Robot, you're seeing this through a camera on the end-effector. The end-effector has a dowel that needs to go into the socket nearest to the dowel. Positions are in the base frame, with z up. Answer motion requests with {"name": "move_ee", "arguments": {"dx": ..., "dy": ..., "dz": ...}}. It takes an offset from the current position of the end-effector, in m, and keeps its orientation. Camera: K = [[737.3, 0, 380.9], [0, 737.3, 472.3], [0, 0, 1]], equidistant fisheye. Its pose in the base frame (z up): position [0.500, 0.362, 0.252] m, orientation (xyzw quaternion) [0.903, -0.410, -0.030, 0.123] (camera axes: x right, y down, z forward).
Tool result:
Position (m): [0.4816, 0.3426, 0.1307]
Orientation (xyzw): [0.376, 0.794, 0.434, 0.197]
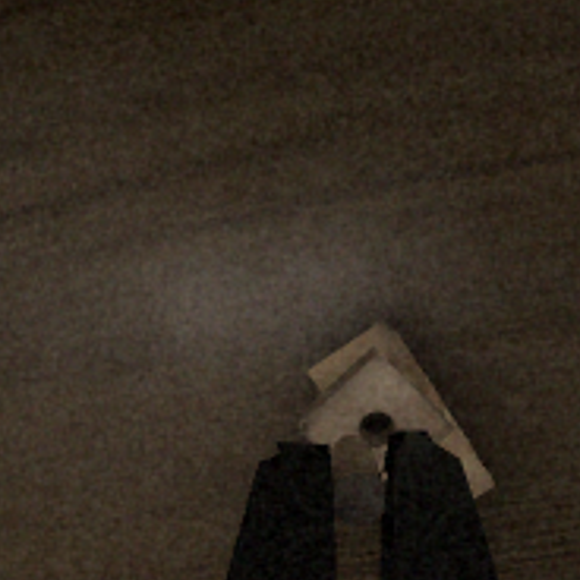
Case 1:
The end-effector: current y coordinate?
0.3426
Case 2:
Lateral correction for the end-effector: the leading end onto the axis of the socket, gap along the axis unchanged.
{"name": "move_ee", "arguments": {"dx": 0.0045, "dy": -0.0053, "dz": 0.0000}}
